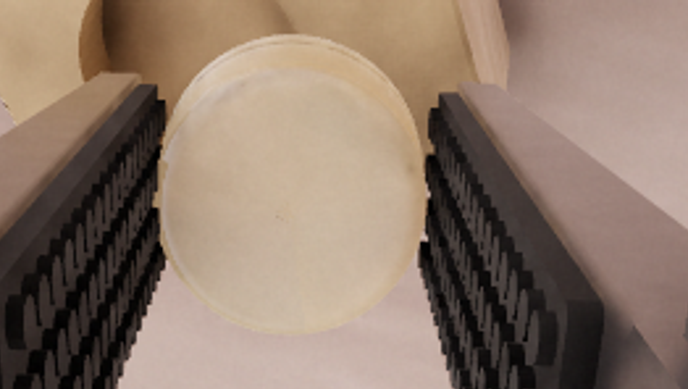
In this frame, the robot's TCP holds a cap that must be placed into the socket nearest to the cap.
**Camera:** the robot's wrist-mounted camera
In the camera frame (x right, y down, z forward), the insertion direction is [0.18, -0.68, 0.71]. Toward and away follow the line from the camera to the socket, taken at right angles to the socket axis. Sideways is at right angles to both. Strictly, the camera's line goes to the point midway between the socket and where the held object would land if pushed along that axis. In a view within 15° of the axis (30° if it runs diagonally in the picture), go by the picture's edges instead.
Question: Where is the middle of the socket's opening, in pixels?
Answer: (191, 71)

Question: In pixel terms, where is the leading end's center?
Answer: (291, 168)

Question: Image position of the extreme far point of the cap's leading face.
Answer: (240, 279)

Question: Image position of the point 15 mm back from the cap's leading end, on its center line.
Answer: (289, 206)

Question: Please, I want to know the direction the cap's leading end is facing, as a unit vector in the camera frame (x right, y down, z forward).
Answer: [0.02, -0.50, 0.87]

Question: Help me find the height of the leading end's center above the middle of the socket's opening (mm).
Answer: 22.3 mm

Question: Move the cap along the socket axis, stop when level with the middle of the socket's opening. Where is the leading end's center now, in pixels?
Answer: (321, 83)

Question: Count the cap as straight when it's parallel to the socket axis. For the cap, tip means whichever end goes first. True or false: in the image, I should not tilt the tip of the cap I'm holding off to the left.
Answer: True

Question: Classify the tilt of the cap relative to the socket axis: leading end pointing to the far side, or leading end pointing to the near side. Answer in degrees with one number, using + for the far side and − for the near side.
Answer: +17

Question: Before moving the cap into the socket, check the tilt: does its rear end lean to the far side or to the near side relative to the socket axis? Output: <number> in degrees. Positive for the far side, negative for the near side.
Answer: -17

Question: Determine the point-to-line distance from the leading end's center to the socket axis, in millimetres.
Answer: 17.6 mm
